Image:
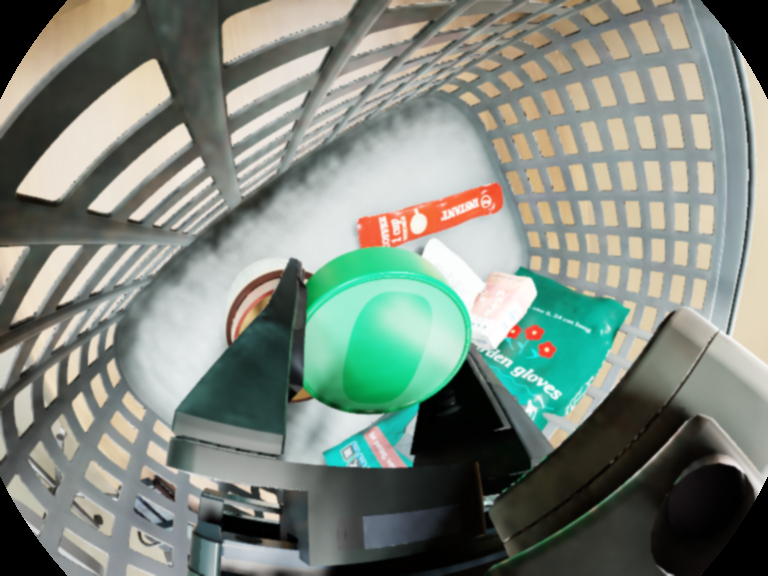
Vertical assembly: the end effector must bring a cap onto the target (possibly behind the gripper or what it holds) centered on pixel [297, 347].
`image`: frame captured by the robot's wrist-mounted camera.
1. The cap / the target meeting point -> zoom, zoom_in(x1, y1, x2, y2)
zoom_in(140, 180, 510, 550)
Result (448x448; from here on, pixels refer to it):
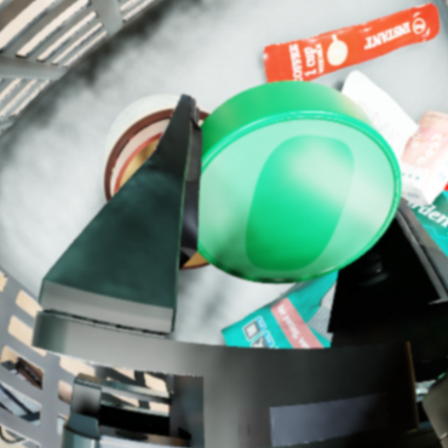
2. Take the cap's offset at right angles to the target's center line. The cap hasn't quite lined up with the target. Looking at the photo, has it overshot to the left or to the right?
It has overshot to the right.
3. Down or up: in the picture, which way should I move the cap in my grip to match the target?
down
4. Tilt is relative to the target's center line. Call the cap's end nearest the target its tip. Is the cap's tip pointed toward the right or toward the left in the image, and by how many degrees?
Toward the right, 17°
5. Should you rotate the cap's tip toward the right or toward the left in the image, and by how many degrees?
Toward the left, 17°
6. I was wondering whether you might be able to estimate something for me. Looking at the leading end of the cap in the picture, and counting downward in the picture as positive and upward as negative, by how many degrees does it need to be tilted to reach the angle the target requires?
+15°
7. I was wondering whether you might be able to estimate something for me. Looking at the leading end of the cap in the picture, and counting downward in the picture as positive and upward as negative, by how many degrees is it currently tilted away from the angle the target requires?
-15°
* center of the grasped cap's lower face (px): [285, 174]
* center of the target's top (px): [190, 203]
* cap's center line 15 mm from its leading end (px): [294, 202]
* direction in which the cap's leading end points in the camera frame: [-0.19, -0.47, 0.86]
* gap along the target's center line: 22 mm
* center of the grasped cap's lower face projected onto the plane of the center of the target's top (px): [260, 157]
